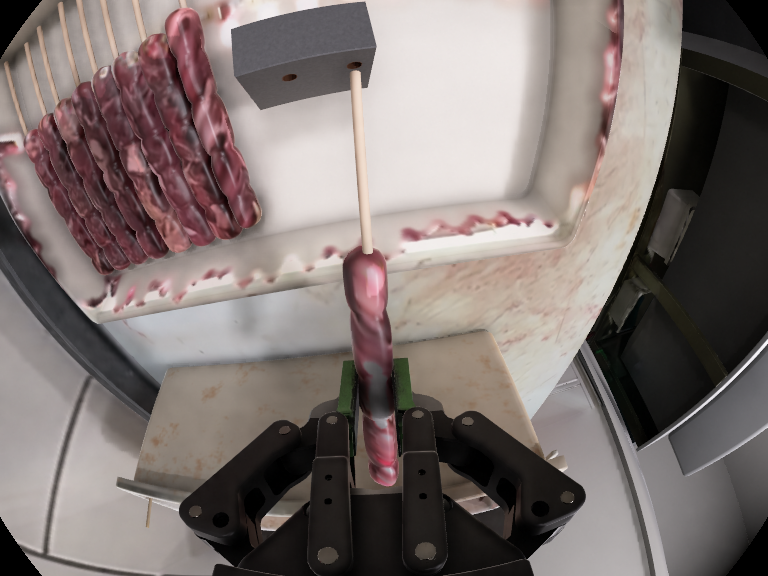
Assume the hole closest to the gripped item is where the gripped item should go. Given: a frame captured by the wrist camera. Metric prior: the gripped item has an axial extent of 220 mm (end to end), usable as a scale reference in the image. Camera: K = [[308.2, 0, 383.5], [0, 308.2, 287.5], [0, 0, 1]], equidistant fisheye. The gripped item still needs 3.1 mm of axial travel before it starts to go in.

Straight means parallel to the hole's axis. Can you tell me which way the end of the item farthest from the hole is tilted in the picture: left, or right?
Left
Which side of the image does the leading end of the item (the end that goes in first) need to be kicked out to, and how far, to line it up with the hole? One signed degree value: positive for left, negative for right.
7°
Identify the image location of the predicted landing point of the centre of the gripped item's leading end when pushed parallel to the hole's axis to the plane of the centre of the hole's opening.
[353, 65]
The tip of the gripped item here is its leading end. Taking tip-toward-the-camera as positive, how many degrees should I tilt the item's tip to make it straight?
-5 degrees
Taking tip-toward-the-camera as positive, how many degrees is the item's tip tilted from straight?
5 degrees
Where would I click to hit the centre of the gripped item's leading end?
[354, 71]
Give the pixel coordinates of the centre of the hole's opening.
[354, 65]
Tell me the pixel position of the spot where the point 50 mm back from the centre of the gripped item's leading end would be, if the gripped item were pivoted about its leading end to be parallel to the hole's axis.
[379, 193]
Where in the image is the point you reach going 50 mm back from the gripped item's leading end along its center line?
[363, 196]
